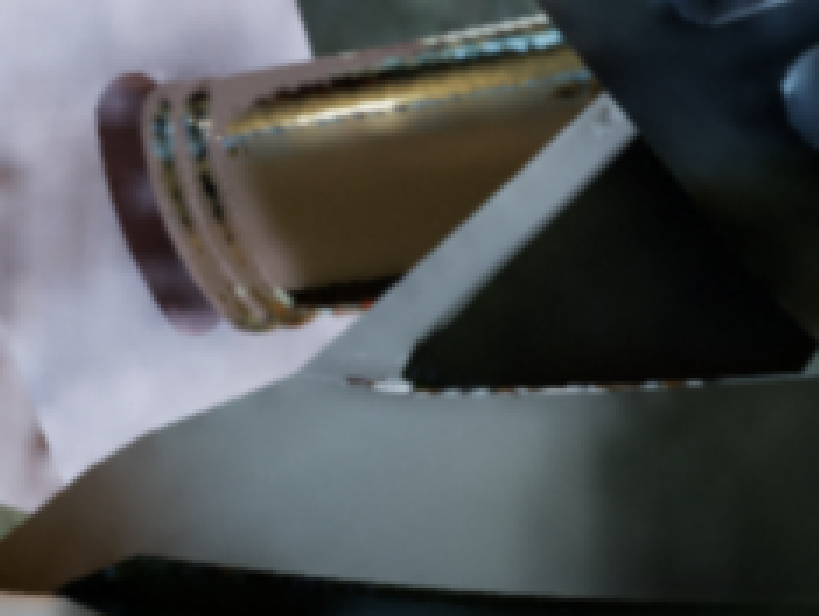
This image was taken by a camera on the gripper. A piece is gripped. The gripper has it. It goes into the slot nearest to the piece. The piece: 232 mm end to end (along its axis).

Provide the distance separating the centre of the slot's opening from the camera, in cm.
14.2 cm

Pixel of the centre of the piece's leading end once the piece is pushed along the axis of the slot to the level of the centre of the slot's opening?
(164, 211)

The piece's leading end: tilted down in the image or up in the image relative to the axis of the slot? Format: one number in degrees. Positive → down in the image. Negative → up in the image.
8.2

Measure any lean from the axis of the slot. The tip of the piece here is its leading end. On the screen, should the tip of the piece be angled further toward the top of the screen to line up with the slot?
Yes

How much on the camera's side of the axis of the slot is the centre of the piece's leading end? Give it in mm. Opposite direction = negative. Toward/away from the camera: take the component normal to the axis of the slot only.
0

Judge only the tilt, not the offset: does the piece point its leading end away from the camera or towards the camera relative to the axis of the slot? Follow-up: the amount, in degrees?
towards, 3.0°

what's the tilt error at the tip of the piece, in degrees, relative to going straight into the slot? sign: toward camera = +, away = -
+3.0°

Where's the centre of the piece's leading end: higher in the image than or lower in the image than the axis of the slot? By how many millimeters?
0 mm

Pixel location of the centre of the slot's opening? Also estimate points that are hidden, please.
(166, 206)

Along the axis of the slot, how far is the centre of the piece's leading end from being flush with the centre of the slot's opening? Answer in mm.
3 mm

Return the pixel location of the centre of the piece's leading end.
(192, 212)
